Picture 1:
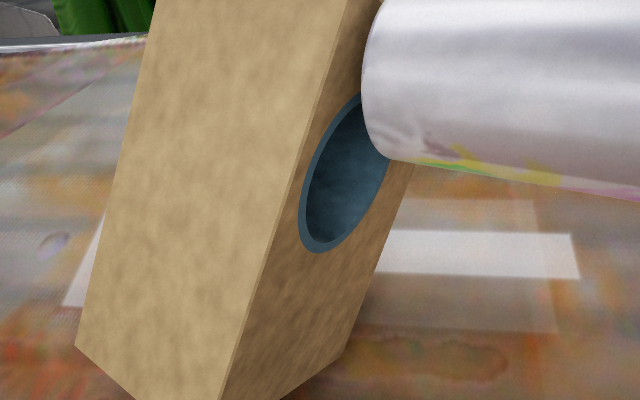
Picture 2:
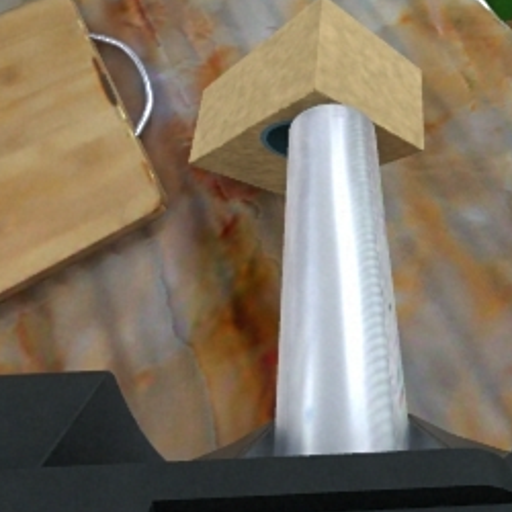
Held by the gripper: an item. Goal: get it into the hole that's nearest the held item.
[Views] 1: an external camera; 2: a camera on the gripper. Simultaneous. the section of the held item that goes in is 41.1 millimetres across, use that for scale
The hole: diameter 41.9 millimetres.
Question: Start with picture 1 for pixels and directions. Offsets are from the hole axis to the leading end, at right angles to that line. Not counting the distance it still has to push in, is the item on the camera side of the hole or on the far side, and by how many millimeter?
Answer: On the camera side, 7.6 mm.
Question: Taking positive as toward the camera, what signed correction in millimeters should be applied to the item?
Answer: -7.6 mm
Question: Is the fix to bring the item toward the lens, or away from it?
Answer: Away from the lens, 7.6 mm.
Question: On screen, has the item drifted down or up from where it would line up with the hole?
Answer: Up
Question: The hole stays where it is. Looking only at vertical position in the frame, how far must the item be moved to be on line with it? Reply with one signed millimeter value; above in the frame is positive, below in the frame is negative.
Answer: -27.6 mm
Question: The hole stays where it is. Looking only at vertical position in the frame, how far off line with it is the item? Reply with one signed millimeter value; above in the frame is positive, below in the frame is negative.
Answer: +27.6 mm
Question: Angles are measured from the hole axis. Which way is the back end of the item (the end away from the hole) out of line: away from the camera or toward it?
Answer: Toward it
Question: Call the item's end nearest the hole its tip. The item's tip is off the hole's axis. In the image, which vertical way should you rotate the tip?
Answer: Up
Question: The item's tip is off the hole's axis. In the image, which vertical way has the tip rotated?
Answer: Down
